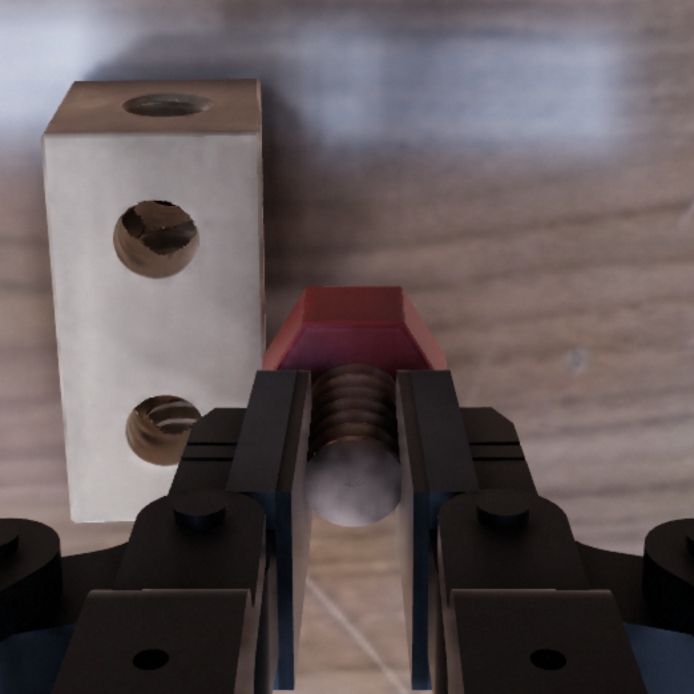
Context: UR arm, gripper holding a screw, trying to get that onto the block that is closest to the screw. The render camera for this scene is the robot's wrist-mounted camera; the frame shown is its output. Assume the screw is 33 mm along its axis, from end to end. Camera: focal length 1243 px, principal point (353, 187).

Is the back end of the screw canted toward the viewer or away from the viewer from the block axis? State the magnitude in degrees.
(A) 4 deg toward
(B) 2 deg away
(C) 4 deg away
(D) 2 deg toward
B
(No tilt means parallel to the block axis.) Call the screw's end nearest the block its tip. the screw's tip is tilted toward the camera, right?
yes
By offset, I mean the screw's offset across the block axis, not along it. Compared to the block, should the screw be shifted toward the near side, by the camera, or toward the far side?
Toward the near side, 2 mm.
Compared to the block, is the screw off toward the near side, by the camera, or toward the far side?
Toward the far side, 2 mm.
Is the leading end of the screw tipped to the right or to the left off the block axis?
right
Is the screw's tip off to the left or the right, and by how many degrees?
The right, 4°
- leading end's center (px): (354, 355)
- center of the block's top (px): (161, 338)
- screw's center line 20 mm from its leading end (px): (353, 431)
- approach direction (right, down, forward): [-0.07, -0.32, 0.94]
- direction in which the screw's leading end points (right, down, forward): [0.00, -0.35, 0.94]
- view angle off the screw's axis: 28 deg
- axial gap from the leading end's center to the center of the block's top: 2 mm
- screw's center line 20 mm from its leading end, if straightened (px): (365, 426)
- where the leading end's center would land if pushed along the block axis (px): (353, 349)
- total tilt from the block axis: 5 deg
